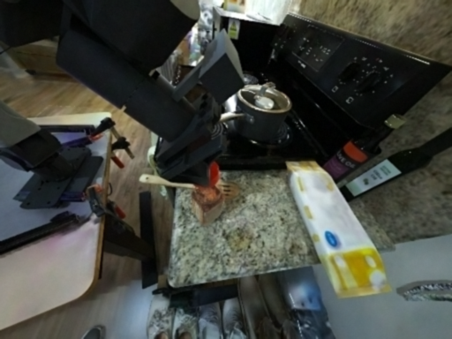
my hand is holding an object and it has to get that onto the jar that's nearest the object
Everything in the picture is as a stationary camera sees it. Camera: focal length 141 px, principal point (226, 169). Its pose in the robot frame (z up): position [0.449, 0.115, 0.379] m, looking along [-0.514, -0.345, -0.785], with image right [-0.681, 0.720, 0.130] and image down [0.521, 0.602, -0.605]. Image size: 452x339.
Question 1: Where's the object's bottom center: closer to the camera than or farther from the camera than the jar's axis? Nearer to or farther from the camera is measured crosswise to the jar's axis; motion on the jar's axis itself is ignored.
Farther
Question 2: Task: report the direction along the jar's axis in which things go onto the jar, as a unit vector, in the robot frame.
[0.00, 0.00, -1.00]
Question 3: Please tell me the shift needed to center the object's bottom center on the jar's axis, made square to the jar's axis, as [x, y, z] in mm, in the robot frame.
[8.2, 19.2, 0.0]
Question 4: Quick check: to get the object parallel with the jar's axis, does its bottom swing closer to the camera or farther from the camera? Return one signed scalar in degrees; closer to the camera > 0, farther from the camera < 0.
0
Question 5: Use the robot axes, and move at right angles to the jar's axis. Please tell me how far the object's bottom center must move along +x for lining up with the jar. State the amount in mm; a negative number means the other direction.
+8.2
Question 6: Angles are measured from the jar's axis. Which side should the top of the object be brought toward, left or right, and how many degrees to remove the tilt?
Right, 8°
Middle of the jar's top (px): (208, 186)
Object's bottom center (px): (205, 176)
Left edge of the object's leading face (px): (190, 176)
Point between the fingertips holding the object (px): (208, 173)
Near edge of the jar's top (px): (208, 198)
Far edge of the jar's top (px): (209, 175)
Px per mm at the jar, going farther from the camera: 0.5
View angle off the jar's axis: 31°
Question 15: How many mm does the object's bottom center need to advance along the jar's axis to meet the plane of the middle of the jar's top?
Hard to tell from this far: roughly 0 to 14 mm. A closer look would settle it.
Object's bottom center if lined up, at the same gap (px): (208, 184)
